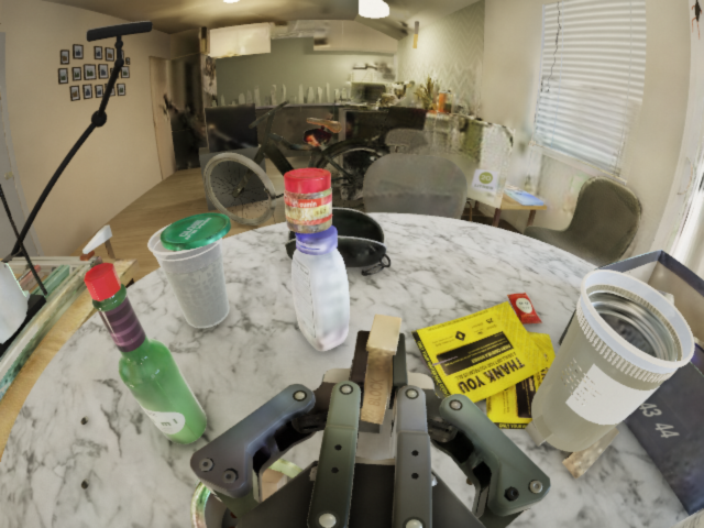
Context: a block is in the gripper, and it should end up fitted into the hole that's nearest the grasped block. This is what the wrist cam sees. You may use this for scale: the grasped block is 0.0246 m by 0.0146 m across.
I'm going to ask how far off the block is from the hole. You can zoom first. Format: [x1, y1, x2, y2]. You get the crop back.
[260, 290, 450, 480]
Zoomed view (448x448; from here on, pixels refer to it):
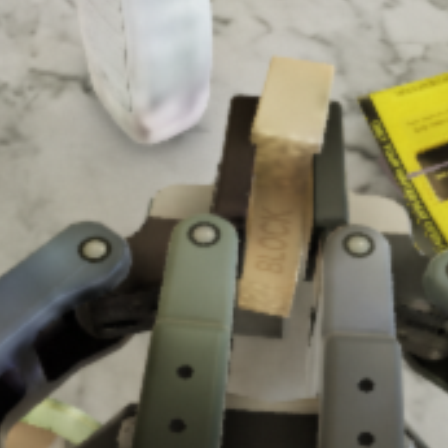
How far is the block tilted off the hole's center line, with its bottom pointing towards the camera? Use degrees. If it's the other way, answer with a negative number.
-1
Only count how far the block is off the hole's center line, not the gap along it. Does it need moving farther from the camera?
Yes.
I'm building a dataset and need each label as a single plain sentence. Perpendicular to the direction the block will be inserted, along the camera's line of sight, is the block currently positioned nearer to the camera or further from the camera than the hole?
It is positioned nearer to the camera.
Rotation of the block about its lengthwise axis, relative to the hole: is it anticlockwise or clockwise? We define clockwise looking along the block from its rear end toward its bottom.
Clockwise
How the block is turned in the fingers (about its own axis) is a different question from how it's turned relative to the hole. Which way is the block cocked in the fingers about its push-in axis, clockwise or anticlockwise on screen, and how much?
clockwise, 8°
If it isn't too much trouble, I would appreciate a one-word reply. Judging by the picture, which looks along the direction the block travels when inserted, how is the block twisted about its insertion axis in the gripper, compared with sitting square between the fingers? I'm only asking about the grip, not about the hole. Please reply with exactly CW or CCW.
CW
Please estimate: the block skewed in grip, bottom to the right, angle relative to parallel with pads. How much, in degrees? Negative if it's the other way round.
0
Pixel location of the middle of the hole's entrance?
[258, 294]
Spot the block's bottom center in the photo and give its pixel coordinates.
[271, 278]
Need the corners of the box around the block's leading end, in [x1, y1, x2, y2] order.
[237, 239, 302, 318]
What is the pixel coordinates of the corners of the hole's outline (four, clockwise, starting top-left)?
[230, 251], [293, 257], [288, 339], [220, 333]
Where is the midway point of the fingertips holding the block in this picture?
[283, 129]
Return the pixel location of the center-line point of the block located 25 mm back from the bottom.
[278, 230]
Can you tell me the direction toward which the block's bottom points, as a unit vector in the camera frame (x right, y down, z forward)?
[-0.02, 0.84, 0.54]
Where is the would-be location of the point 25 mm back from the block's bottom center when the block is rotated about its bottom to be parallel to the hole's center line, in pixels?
[278, 229]
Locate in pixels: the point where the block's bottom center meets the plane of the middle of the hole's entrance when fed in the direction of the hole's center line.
[266, 306]
